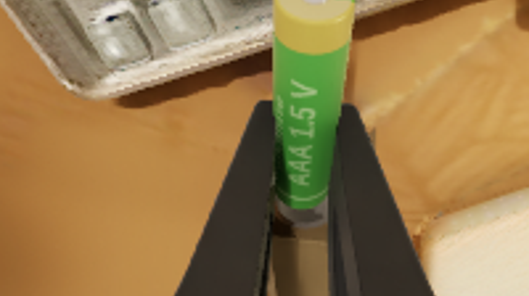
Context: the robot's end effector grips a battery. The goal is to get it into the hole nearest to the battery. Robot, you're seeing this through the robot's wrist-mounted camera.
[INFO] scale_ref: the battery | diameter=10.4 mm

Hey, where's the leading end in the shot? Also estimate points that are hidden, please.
[301, 184]

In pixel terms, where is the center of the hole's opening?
[306, 197]

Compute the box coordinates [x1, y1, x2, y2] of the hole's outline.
[276, 174, 336, 223]

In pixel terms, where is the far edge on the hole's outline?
[303, 174]

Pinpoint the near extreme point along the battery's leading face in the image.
[303, 211]

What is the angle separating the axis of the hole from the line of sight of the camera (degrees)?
41

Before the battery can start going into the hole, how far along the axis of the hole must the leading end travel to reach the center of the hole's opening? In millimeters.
7.6 mm

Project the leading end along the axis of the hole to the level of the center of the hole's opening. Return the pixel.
[304, 212]

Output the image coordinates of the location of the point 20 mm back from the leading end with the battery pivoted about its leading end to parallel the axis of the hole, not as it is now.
[293, 97]

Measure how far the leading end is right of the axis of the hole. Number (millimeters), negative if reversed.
-0.6

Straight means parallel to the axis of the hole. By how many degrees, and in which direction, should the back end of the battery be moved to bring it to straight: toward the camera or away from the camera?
11°, away from the camera

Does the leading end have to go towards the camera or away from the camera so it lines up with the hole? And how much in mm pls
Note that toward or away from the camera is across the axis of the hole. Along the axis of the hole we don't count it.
3.5 mm away

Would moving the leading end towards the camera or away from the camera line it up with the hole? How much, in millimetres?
3.5 mm away

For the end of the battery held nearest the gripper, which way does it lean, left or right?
right

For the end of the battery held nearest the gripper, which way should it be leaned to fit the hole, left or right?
left
